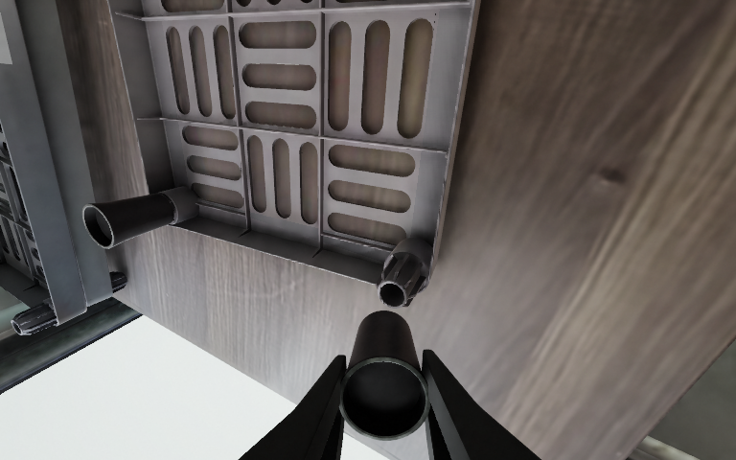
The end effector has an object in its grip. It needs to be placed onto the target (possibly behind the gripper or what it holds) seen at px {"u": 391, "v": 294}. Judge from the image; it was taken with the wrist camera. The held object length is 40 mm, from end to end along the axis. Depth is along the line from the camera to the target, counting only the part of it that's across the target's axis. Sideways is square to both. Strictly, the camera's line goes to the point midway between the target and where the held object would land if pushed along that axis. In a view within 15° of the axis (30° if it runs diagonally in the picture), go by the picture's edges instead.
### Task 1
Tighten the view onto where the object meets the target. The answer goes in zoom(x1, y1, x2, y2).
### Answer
zoom(240, 240, 440, 440)
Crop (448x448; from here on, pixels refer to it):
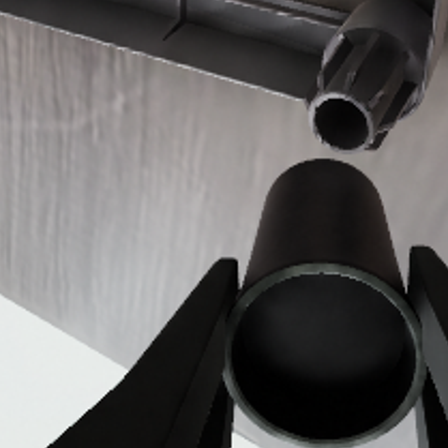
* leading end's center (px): (323, 211)
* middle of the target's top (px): (339, 123)
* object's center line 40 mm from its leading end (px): (323, 359)
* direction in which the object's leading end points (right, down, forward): [0.05, -0.16, 0.99]
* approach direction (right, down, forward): [0.39, -0.33, 0.86]
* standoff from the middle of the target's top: 11.4 mm
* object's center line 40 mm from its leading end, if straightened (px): (223, 388)
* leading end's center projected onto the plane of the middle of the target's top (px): (342, 177)
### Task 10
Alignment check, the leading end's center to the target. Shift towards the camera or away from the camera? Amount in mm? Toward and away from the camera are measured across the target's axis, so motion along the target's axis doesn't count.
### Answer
towards, 11.0 mm
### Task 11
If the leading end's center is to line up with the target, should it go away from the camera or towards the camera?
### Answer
towards
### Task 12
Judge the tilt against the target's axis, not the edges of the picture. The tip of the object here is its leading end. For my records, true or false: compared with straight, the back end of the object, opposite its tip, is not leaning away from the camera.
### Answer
True
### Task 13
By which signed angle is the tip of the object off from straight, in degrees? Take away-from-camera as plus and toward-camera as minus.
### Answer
+19°
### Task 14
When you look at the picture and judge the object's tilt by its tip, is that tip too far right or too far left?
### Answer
The tip is too far left.
